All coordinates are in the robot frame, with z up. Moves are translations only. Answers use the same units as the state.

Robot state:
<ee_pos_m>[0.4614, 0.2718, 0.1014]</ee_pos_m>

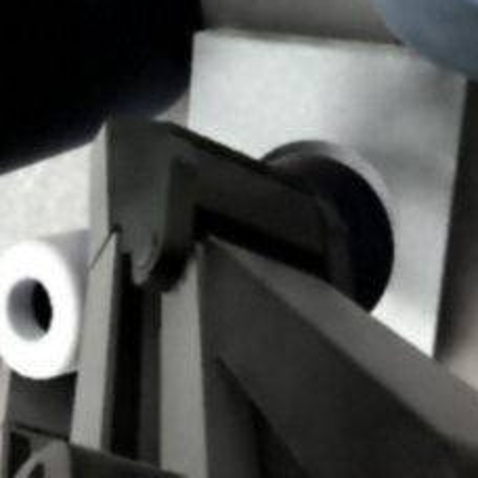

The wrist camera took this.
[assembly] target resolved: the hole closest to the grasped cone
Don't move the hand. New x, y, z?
[0.4614, 0.2718, 0.1014]
